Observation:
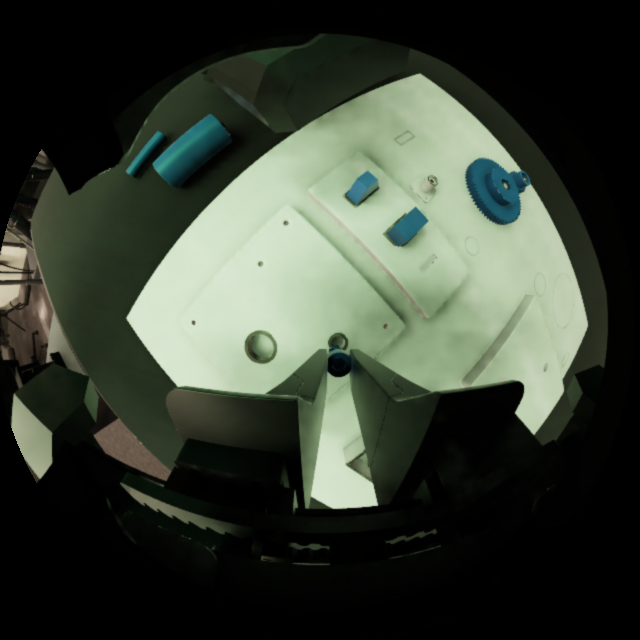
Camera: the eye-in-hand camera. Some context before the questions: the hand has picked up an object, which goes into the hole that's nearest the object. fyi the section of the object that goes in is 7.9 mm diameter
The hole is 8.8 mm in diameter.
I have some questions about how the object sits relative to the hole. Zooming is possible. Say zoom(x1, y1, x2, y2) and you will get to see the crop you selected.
zoom(280, 280, 380, 380)
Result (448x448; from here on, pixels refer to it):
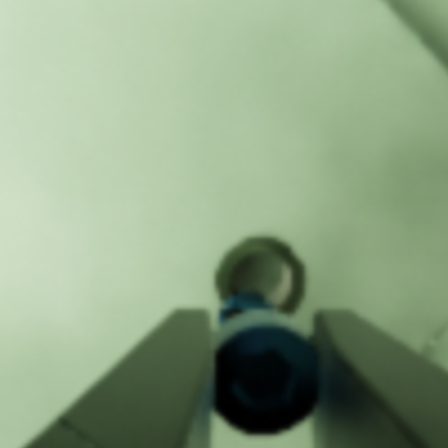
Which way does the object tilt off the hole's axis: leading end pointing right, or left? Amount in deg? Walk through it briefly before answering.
Leading end at (247, 320)
20 mm back along its center line: (259, 361)
If it were straight, that would be at (260, 364)
The difference has a component of 1.1 px left
At about 8.93 px/mm, that's 1.1 / 8.93 = 0.1 mm
Its back end leans asin(0.1 / 20) = 0° that way
Final answer: 0°
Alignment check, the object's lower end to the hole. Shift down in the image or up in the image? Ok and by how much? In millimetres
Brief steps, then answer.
Leading end at (247, 320), hole at (260, 282)
Gap along the axis ≈ 8.3 mm
Pushed straight in, it lands at (243, 305)
Its miss has a component of 23.0 px down in the image
Scale that way ≈ 7.03 px/mm
Offset = 23.0 / 7.03 = 3.3 mm
Final answer: Up, 3.3 mm
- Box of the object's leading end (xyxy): [217, 291, 277, 349]
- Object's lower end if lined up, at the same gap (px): (266, 295)
